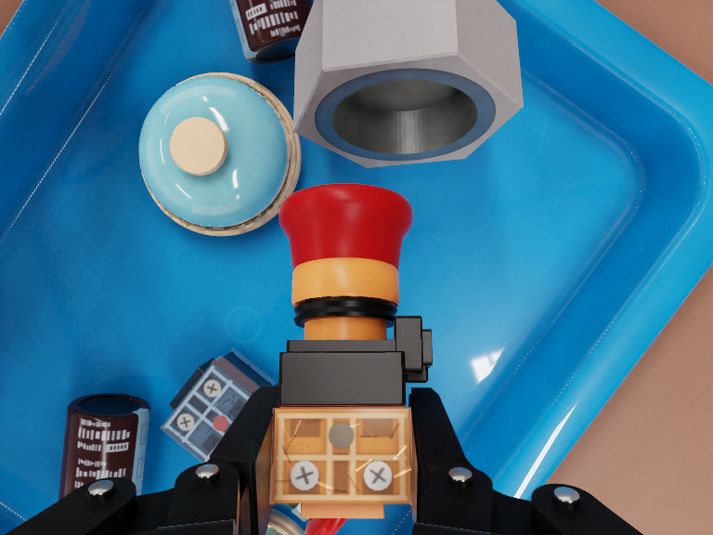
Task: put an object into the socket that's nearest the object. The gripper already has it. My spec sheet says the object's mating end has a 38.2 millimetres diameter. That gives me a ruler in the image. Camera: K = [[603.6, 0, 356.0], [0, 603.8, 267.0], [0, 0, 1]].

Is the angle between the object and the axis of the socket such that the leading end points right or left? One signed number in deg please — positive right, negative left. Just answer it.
0
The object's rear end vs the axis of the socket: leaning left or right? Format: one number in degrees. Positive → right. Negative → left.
0
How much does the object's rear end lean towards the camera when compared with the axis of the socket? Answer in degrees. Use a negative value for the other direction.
-1
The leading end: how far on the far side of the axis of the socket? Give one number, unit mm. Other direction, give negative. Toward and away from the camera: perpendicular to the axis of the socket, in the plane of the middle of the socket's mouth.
1
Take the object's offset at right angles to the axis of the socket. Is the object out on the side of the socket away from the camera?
Yes
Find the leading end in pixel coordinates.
(346, 203)
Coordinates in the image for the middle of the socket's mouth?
(404, 121)
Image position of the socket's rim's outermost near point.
(407, 79)
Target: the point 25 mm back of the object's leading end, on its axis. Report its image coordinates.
(345, 288)
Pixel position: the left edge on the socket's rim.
(331, 122)
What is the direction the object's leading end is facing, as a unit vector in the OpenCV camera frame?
[0.00, -0.97, 0.25]
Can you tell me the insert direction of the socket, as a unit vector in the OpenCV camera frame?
[0.00, -0.96, 0.27]
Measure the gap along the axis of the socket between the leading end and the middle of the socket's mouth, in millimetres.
25
